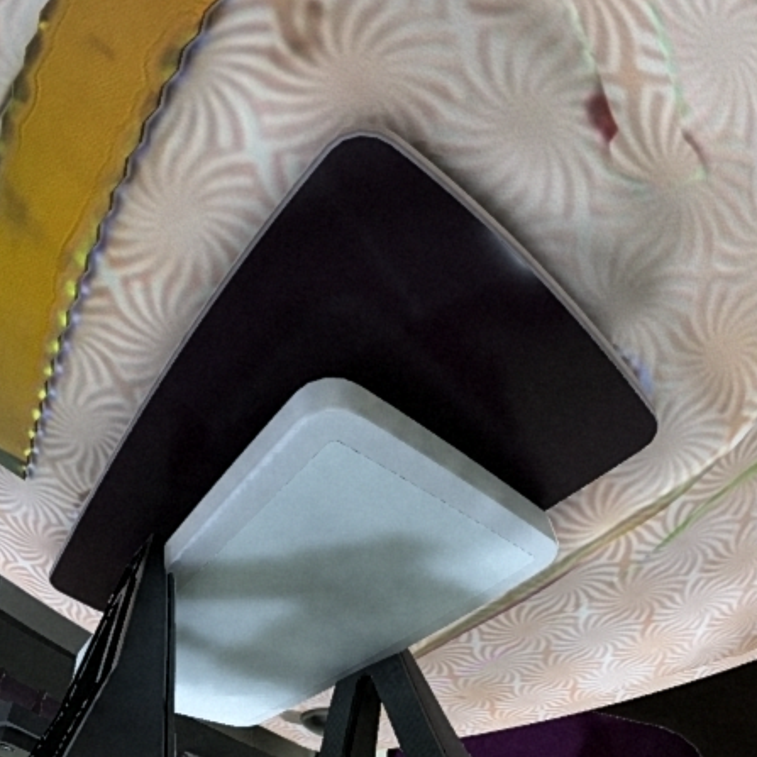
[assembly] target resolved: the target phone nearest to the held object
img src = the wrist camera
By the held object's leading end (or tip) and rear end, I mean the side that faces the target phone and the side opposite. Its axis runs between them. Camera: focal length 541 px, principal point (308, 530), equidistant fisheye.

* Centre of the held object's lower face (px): (268, 607)
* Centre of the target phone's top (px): (275, 528)
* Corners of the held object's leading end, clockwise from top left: (322, 358), (559, 520), (248, 706), (72, 658)
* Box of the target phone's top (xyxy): [41, 108, 674, 679]
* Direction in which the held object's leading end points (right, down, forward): [-0.03, -0.78, 0.63]
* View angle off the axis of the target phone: 51°
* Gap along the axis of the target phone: 10.1 mm
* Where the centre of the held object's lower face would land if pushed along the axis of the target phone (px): (276, 569)
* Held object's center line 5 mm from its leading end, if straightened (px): (265, 627)
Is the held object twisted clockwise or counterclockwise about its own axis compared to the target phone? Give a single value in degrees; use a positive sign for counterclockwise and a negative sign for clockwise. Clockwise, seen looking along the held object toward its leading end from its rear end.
-1
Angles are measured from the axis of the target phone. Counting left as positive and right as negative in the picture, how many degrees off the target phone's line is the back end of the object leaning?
-9°
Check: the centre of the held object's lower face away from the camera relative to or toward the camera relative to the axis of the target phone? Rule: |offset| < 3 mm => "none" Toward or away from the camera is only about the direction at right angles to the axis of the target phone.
Away
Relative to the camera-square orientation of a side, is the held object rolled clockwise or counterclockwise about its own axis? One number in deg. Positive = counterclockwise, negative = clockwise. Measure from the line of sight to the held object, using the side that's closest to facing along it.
-33
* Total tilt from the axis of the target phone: 9°
